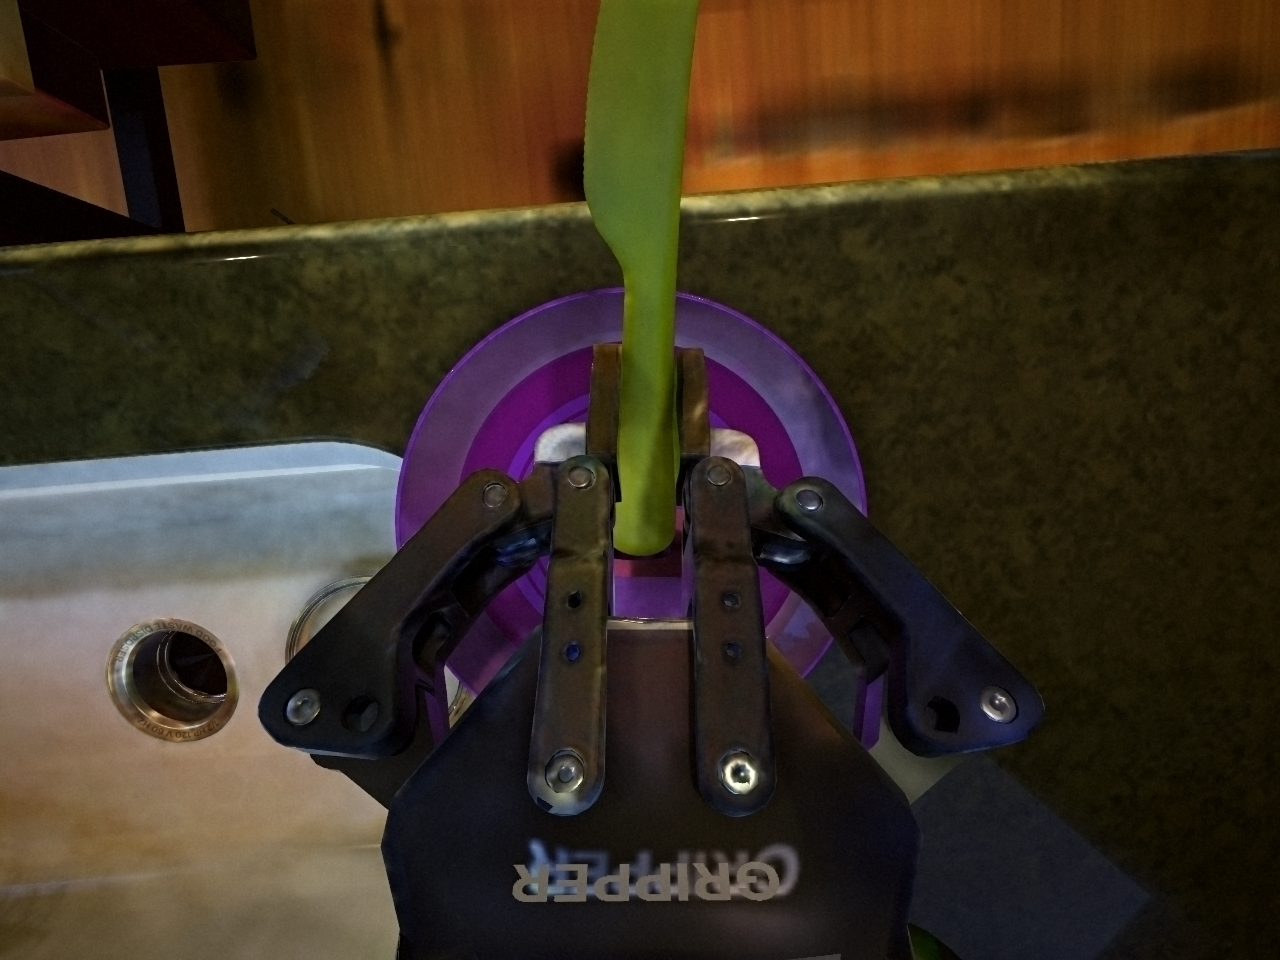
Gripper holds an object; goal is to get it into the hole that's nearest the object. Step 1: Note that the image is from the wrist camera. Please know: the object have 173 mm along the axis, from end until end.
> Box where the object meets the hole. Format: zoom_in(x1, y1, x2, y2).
zoom_in(440, 310, 730, 600)
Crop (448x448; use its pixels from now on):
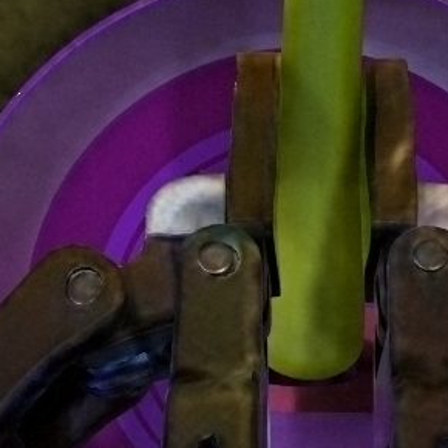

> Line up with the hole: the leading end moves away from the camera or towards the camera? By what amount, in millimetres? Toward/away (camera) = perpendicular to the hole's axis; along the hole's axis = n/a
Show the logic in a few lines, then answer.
Leading end at [307, 376], hole at [299, 367]
Gap along the axis ≈ 0.2 mm
Pushed straight in, it lands at [307, 376]
Its miss has a component of 9.4 px towards the camera
Scale that way ≈ 3.37 px/mm
Offset = 9.4 / 3.37 = 2.8 mm
=> away, 2.8 mm

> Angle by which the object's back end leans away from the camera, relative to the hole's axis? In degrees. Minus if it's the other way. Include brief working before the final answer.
Leading end at [307, 376]
50 mm back along its center line: [317, 172]
If it were straight, that would be at [313, 189]
The difference has a component of 19.0 px away from the camera
At about 3.11 px/mm, that's 19.0 / 3.11 = 6.1 mm
Its back end leans asin(6.1 / 50) = 7° that way, so its leading end points towards the camera
=> 7

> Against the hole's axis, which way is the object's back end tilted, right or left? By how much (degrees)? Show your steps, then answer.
Leading end at [307, 376]
50 mm back along its center line: [317, 172]
If it were straight, that would be at [313, 189]
The difference has a component of 3.6 px right
At about 5.42 px/mm, that's 3.6 / 5.42 = 0.7 mm
Its back end leans asin(0.7 / 50) = 1° that way, so its leading end points left
=> right, 1°

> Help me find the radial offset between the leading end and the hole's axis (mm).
3.4 mm
